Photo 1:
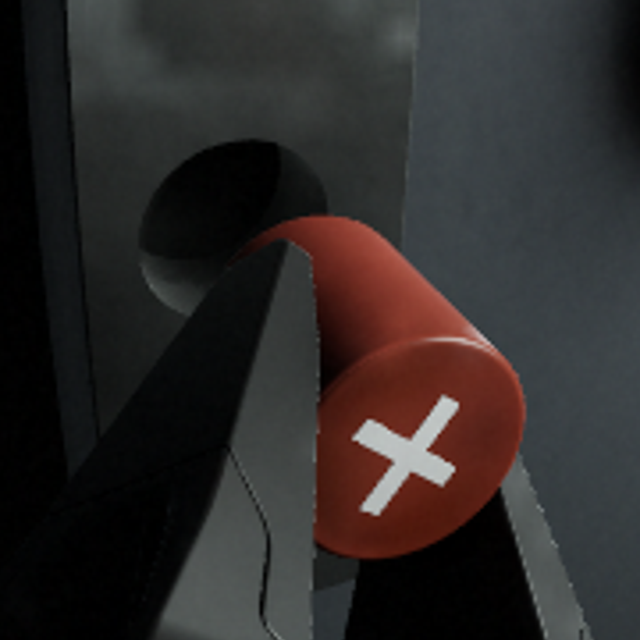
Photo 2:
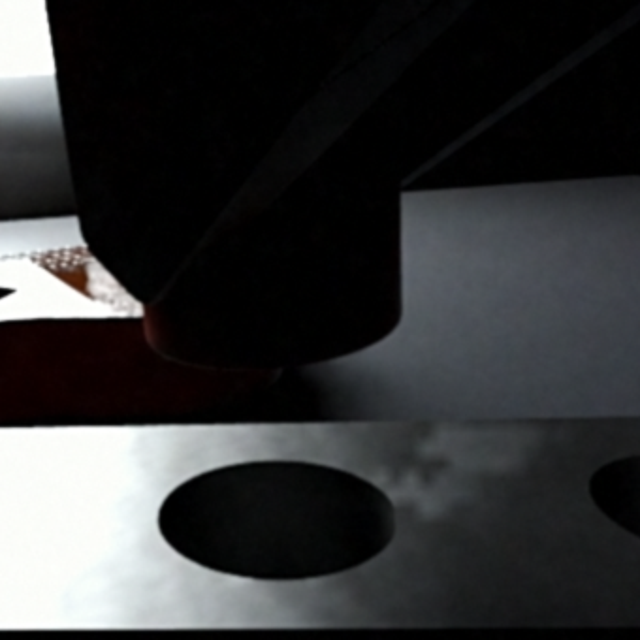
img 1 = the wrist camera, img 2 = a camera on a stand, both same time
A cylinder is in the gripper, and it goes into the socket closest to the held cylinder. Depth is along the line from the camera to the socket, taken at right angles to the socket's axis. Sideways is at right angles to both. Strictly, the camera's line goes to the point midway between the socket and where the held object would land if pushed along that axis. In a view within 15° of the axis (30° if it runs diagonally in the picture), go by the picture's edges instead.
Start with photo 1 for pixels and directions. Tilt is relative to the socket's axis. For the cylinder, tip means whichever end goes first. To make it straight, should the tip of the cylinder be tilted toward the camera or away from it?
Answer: The tip should be tilted 4° toward the camera.
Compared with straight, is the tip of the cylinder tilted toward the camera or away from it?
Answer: The tip is tilted 4° away from the camera.
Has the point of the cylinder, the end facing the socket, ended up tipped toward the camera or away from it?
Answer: Away from it
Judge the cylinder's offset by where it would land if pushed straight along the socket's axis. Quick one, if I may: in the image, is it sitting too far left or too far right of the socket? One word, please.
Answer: right
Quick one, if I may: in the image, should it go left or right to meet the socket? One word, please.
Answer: left
